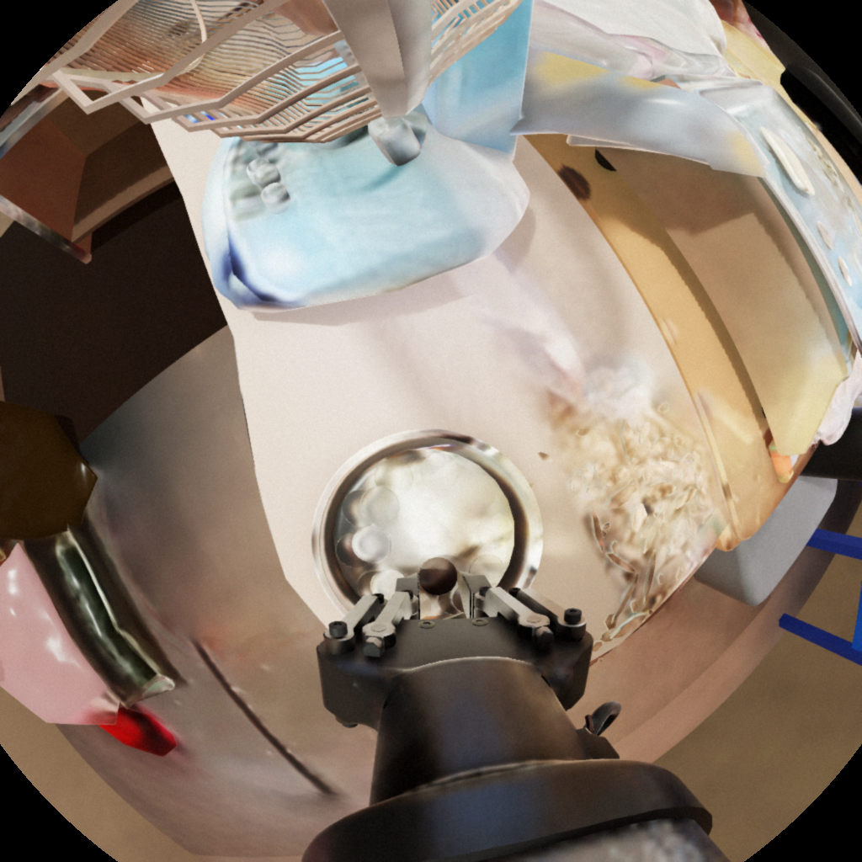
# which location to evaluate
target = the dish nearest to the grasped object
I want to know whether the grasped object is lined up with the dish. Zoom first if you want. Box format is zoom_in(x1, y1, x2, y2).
zoom_in(240, 280, 730, 770)
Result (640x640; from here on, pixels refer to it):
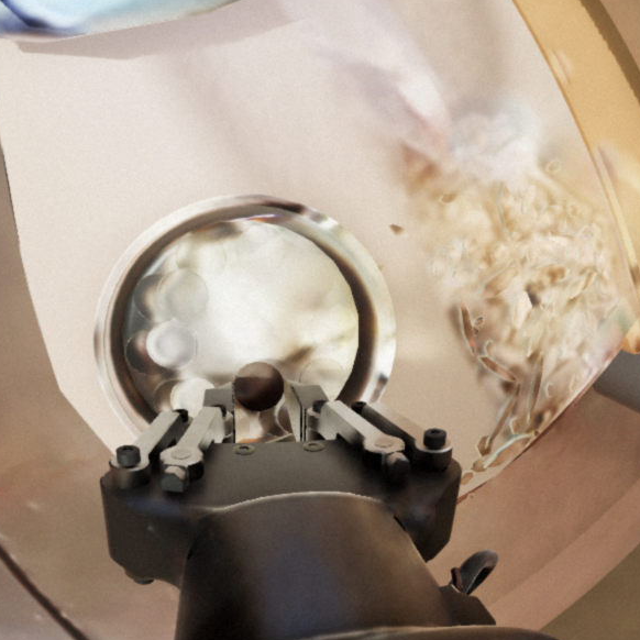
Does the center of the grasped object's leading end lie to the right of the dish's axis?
yes
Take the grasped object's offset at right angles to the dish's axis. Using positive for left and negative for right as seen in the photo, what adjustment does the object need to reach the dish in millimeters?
+1 mm
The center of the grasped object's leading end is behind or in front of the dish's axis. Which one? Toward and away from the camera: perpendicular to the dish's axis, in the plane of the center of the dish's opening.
behind
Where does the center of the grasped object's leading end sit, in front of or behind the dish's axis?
behind
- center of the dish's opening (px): [247, 350]
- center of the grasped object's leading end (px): [258, 386]
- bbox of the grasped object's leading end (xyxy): [232, 361, 284, 411]
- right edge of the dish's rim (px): [384, 314]
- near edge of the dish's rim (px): [214, 208]
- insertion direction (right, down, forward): [-0.07, 0.02, 1.00]
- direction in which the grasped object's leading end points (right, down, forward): [-0.04, 0.19, 0.98]
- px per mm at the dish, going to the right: 2.1
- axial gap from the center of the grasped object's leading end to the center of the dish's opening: 3 mm
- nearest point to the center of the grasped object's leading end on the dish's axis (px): [248, 352]
